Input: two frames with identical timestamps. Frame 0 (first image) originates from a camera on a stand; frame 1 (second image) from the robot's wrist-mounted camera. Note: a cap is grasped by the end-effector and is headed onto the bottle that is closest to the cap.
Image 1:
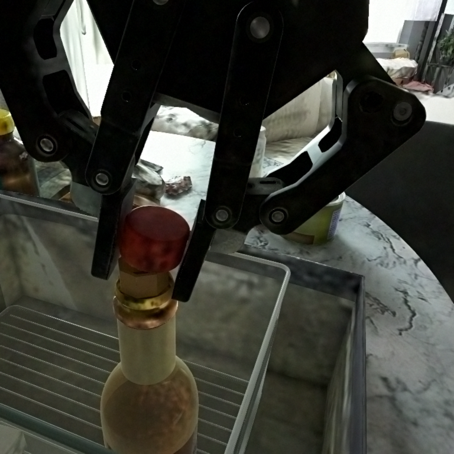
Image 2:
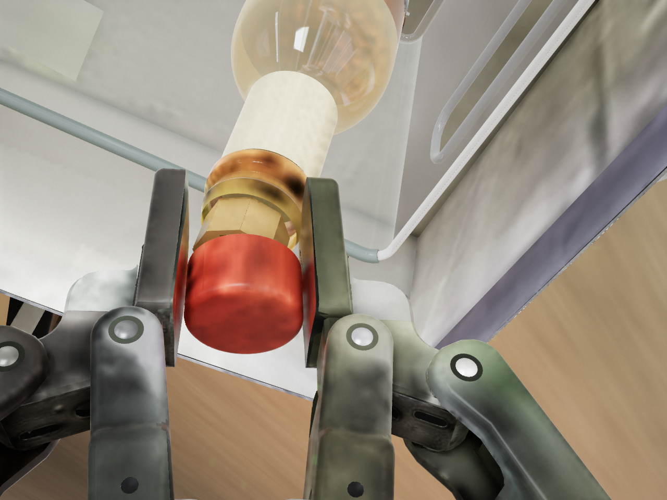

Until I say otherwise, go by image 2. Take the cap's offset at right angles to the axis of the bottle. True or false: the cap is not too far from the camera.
True
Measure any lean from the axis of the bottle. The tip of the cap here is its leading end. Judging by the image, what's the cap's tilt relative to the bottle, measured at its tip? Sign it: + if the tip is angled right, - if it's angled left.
-13°
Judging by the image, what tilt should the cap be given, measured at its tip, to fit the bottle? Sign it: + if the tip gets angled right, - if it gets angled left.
13°
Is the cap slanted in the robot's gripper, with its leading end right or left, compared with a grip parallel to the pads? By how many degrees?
1° right
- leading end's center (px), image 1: (151, 251)
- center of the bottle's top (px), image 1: (143, 261)
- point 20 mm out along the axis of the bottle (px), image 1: (141, 216)
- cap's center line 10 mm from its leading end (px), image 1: (156, 230)
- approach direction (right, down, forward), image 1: [-0.07, 0.87, 0.50]
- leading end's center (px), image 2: (244, 270)
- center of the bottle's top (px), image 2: (236, 260)
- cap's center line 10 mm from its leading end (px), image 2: (243, 309)
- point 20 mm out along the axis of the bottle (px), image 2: (211, 332)
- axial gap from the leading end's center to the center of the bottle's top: 4 mm
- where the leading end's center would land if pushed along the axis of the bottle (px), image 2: (249, 257)
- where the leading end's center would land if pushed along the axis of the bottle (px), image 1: (151, 259)
